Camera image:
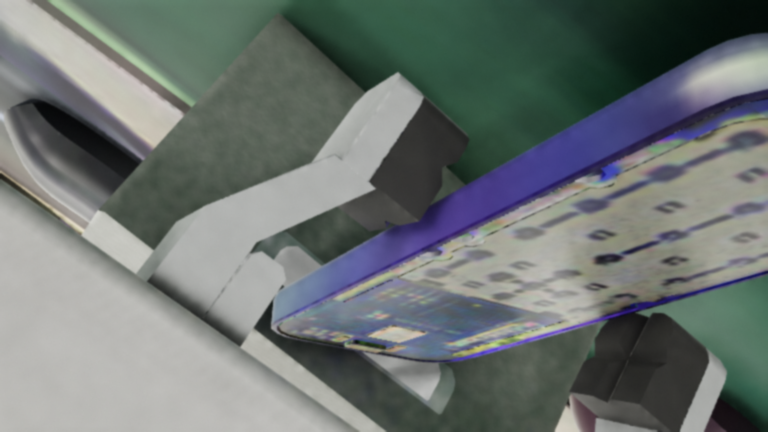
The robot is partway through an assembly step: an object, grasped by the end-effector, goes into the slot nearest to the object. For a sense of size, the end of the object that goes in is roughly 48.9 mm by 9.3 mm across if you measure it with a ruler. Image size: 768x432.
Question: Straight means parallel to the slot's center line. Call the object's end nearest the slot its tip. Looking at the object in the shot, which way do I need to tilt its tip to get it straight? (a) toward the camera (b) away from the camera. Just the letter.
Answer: b
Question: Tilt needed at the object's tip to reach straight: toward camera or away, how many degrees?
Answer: Away, 6°
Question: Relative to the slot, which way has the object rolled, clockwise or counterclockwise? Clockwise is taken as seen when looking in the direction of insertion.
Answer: Counterclockwise
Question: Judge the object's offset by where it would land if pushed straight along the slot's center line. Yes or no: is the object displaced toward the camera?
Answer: Yes
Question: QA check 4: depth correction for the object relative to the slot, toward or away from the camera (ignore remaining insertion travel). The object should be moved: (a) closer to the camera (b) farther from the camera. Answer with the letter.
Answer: b
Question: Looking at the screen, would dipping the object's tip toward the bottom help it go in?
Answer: No
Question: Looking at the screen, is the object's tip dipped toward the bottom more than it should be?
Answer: Yes
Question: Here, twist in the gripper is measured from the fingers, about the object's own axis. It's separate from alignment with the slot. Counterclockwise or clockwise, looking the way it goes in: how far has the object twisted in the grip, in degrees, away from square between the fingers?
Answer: counterclockwise, 25 degrees
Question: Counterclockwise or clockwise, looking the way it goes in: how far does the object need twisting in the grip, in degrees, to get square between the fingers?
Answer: clockwise, 25 degrees
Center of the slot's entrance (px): (359, 323)
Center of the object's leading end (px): (356, 334)
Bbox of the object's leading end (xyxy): [277, 305, 426, 363]
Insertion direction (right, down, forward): [-0.48, 0.23, 0.85]
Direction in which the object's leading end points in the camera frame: [-0.55, 0.32, 0.77]
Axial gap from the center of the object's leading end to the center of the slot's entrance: 2.1 mm
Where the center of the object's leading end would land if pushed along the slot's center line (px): (352, 335)
